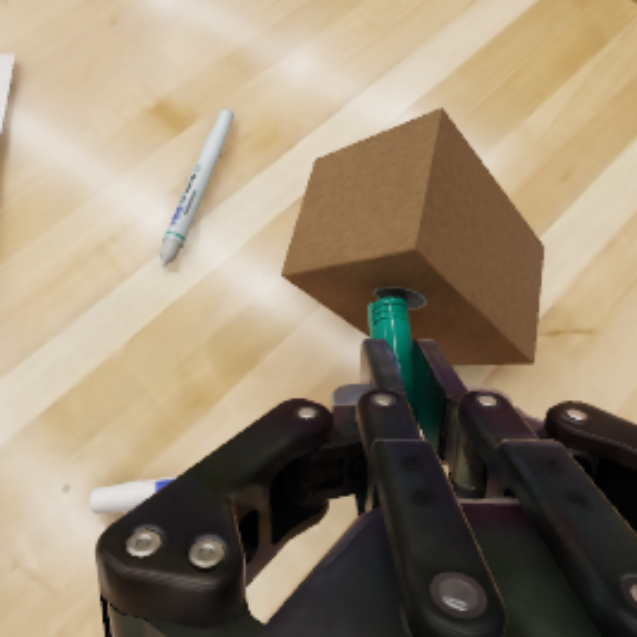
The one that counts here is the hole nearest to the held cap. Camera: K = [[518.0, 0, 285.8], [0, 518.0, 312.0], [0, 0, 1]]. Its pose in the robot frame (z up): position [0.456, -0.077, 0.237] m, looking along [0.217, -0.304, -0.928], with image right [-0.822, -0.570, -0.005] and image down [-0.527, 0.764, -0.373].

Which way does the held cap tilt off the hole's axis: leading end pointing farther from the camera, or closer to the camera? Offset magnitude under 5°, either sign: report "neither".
neither

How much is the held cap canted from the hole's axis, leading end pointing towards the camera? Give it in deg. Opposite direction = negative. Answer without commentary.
-1

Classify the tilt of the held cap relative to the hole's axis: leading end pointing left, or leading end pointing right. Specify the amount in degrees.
16° left

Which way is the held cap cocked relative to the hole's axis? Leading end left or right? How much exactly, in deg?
16° left

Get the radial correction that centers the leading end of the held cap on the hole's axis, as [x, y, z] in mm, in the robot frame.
[-3.6, -1.3, -2.6]

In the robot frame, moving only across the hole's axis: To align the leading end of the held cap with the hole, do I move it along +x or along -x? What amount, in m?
0.0036 m -x

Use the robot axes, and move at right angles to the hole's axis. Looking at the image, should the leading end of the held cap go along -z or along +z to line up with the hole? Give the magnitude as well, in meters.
0.0026 m -z

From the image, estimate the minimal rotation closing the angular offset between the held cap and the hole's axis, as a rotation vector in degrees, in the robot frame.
[-3, -1, -16]
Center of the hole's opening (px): (399, 297)
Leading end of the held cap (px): (387, 304)
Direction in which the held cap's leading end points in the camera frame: [-0.02, -0.91, 0.42]
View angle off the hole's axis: 65°
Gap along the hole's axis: 0.0046 m
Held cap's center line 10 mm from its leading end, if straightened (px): (381, 330)
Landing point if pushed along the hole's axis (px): (389, 292)
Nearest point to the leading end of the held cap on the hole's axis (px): (396, 309)
